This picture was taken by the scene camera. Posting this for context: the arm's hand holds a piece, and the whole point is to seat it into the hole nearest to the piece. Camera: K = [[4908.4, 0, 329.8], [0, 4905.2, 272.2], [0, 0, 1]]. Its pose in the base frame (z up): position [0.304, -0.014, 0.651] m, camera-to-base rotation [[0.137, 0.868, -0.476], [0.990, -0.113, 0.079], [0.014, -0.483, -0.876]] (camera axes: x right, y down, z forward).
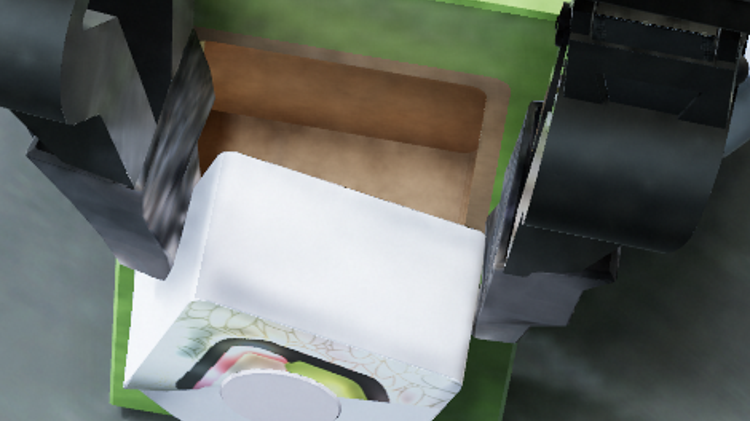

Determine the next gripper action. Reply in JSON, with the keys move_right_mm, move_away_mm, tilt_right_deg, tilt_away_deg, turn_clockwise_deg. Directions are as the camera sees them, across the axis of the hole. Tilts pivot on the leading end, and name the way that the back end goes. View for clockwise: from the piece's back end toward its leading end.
{"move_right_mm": 0.2, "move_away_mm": -0.2, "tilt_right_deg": 0, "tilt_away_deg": 0, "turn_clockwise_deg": -16}
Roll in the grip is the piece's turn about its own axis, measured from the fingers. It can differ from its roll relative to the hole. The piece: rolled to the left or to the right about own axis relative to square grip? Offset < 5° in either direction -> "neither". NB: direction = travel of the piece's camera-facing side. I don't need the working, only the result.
right
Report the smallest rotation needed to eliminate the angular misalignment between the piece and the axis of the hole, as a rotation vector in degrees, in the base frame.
[0, 0, 0]
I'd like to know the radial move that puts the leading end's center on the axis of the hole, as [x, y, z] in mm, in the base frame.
[0.1, 0.2, 0.2]
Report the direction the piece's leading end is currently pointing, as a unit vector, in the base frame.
[-0.95, 0.30, 0.00]
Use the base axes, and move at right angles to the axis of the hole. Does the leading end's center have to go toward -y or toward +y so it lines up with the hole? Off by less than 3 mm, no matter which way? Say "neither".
neither
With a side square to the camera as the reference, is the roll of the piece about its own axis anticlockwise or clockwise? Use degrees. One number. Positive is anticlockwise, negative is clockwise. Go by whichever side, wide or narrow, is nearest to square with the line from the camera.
-14
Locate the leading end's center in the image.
(308, 250)
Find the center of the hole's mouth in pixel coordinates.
(331, 141)
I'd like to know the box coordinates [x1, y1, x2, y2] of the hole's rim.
[182, 38, 488, 240]
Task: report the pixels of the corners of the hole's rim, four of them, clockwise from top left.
(193, 38), (488, 89), (462, 240), (182, 191)
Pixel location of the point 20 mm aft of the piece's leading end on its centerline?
(283, 384)
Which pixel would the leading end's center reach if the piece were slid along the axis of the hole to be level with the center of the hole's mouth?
(329, 142)
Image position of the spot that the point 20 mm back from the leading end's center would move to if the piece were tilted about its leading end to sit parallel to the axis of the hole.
(283, 384)
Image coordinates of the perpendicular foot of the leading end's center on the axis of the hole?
(310, 250)
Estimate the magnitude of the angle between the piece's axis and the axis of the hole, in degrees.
0°
